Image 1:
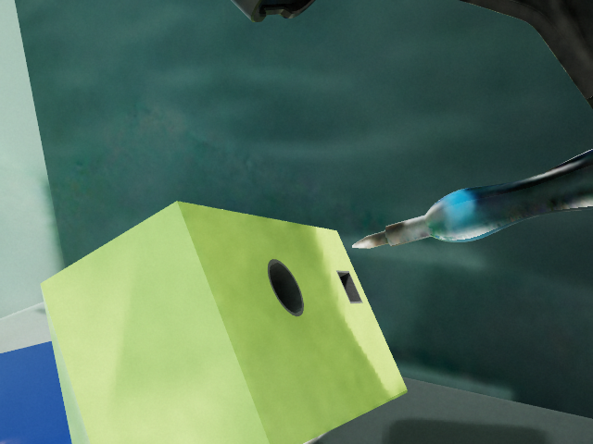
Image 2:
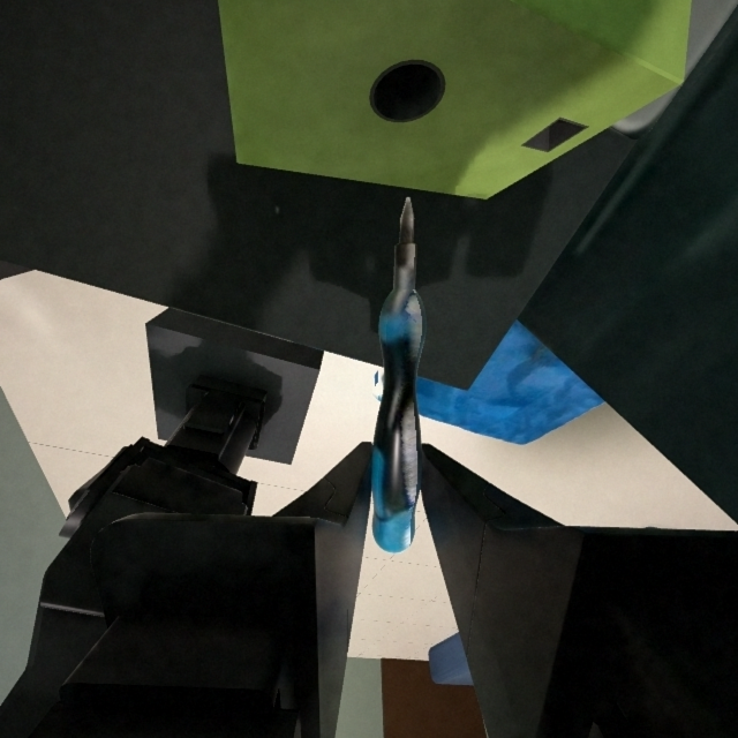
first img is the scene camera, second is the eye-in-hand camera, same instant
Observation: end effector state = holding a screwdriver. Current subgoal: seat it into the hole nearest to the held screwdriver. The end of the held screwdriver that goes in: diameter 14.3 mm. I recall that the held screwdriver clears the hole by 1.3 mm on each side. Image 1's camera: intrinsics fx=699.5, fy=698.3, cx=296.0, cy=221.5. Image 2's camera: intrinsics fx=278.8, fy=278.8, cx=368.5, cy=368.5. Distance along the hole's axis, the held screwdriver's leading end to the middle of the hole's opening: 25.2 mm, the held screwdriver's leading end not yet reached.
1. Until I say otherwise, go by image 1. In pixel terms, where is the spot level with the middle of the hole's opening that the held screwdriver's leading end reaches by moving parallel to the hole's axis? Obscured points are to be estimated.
(282, 282)
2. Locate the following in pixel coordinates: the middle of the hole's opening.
(286, 287)
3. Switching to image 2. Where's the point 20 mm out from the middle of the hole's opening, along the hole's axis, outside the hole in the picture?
(409, 180)
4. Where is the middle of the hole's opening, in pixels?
(406, 95)
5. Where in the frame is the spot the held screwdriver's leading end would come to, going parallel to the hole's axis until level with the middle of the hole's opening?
(404, 89)
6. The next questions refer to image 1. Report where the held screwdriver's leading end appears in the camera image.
(352, 246)
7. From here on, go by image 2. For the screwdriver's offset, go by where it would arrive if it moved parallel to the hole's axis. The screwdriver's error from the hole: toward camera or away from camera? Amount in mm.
Toward camera, 2.0 mm.
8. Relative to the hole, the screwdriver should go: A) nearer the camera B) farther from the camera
B
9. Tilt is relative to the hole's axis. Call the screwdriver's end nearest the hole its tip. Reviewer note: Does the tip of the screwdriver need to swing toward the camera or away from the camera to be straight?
The tip needs to swing 10° away from the camera.
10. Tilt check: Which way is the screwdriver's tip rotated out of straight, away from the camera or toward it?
The tip is rotated 10° toward the camera.
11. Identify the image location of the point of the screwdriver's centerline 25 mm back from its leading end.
(403, 295)
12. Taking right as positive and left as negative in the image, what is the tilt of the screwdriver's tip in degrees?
5°
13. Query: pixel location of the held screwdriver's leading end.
(408, 197)
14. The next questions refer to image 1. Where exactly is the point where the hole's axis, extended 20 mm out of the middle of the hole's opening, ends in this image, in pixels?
(341, 259)
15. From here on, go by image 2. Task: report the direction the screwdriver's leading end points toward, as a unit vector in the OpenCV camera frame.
[0.01, -0.94, -0.33]
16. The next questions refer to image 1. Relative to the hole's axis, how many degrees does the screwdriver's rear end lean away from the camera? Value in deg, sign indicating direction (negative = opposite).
-2
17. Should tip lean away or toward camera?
toward
